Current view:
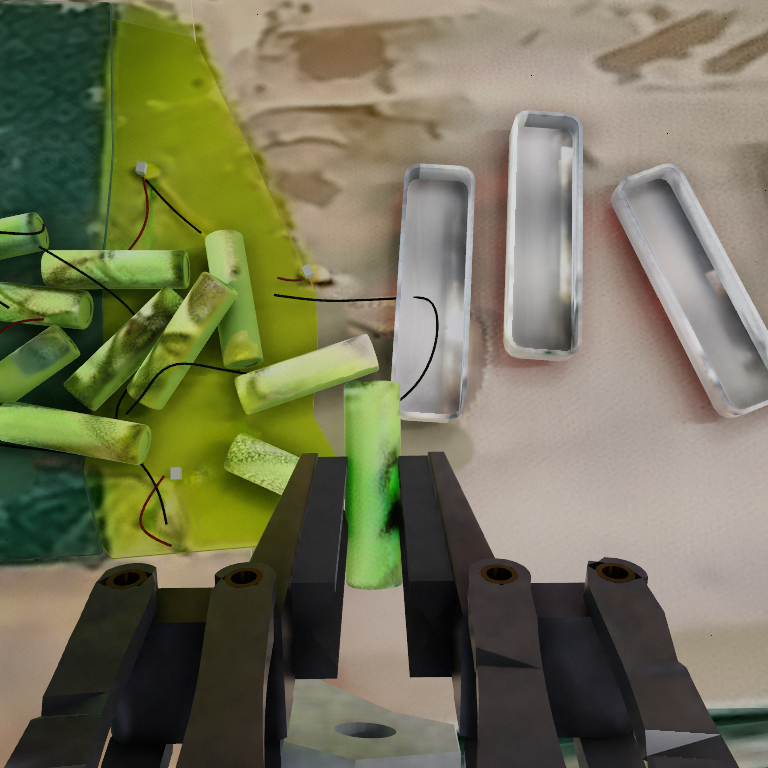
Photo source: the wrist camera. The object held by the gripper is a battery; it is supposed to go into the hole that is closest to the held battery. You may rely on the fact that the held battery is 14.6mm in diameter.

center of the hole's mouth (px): [365, 729]
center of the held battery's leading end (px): [374, 584]
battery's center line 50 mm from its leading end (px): [371, 390]
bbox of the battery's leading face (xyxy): [345, 579, 403, 590]
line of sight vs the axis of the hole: 77°
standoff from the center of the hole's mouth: 34 mm
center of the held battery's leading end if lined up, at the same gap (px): [373, 584]
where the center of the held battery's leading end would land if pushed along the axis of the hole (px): [366, 729]
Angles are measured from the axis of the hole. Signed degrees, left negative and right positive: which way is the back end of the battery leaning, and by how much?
-4°
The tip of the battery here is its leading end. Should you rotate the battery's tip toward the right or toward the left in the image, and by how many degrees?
Toward the left, 4°
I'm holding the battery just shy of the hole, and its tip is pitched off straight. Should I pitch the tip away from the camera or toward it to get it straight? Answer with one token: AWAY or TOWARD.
TOWARD
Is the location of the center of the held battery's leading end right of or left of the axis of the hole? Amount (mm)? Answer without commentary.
0 mm
